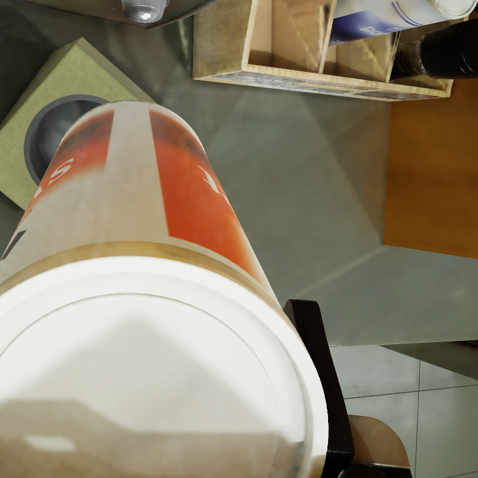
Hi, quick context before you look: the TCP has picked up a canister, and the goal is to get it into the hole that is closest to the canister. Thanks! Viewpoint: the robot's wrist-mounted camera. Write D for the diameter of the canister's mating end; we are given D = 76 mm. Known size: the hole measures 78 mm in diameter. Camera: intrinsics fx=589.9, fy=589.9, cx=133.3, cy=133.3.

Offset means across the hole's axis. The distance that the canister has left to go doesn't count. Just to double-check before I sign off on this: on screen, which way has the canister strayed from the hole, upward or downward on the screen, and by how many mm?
Upward, 28.7 mm
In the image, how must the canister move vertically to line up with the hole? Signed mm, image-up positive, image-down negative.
-28.7 mm
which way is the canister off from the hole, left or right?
right
